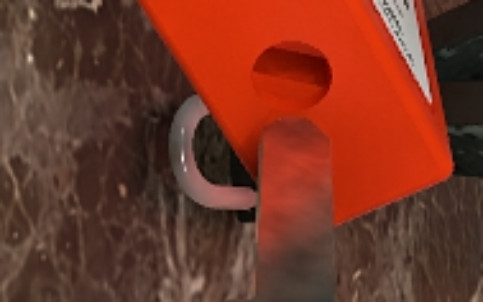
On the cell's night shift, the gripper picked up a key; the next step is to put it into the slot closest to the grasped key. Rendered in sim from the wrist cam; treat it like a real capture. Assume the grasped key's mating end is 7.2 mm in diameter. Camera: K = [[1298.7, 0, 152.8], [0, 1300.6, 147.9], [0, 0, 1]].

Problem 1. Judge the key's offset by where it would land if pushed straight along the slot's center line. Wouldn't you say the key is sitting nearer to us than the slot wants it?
No
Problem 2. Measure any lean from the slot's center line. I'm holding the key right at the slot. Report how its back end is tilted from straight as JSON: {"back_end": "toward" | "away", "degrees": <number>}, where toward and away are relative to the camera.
{"back_end": "away", "degrees": 4}
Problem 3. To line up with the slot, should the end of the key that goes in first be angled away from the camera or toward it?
away
